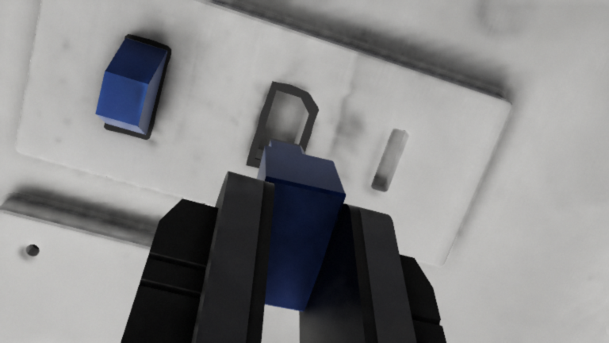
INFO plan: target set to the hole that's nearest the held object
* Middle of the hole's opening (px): (283, 130)
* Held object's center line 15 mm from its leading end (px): (285, 218)
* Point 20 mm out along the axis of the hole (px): (287, 152)
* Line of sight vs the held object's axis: 22°
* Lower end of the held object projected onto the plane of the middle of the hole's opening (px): (276, 138)

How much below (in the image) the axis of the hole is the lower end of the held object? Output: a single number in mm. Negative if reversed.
+2

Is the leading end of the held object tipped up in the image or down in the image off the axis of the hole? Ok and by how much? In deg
2° up

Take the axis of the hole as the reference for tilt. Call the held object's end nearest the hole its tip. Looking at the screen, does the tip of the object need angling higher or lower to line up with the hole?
Lower
